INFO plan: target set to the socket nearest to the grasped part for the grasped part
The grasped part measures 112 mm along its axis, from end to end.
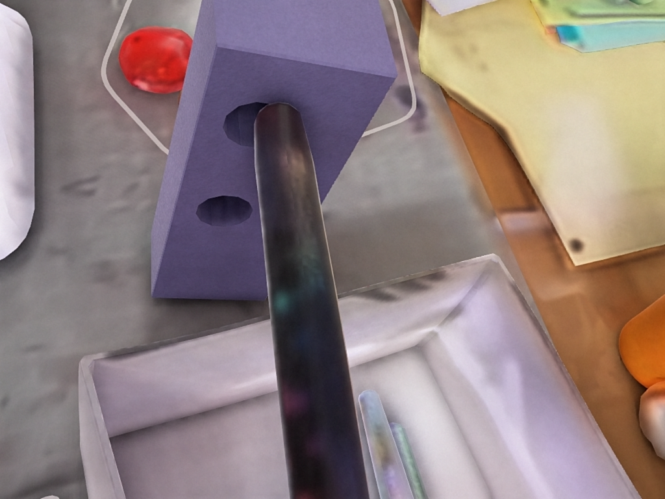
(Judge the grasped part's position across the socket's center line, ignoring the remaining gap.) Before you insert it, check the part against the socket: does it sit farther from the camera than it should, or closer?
Closer

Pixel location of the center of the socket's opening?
[257, 125]

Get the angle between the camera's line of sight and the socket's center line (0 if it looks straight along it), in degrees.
49 degrees

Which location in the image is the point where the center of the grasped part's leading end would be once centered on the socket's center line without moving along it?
[257, 130]

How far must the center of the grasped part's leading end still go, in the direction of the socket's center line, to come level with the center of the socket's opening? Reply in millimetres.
1.2 mm

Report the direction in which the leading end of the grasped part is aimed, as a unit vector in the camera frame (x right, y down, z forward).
[-0.15, -0.86, 0.49]

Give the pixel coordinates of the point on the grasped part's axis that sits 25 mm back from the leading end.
[291, 215]

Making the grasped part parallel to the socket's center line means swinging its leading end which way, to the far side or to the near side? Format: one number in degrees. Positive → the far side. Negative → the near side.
0

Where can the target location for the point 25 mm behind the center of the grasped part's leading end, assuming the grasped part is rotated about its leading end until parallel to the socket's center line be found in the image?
[290, 215]

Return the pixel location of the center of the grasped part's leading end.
[277, 112]

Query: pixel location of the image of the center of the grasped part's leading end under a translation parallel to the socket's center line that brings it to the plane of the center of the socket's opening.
[276, 108]
